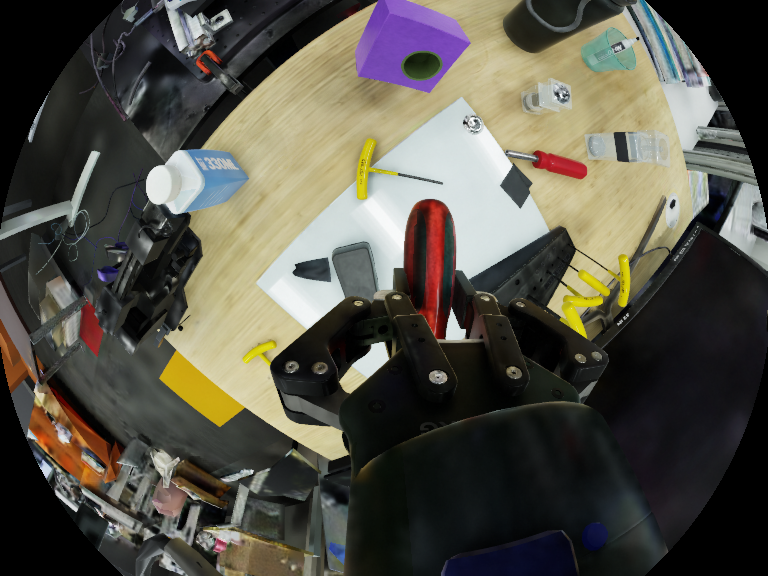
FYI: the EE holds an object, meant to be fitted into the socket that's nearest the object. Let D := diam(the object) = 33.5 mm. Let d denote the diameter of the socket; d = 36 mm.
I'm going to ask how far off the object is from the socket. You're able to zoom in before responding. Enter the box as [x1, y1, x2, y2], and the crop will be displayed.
[130, 0, 530, 400]
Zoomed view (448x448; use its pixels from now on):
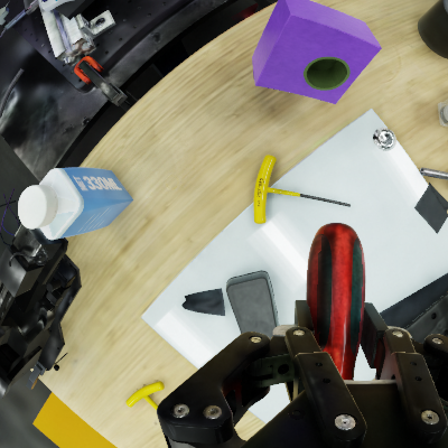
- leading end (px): (336, 226)
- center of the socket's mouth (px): (326, 73)
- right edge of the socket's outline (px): (347, 70)
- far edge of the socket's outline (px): (330, 87)
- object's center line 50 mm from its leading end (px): (335, 309)
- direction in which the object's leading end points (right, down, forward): [0.05, -0.99, 0.09]
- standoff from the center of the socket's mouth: 158.5 mm
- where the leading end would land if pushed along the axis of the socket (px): (299, 67)

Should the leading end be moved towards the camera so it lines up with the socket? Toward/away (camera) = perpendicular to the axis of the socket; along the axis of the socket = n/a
no

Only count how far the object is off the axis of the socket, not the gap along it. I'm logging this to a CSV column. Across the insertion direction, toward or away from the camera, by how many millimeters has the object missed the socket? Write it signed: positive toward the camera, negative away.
15.3

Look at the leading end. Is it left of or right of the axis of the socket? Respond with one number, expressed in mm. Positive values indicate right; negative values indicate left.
-20.9
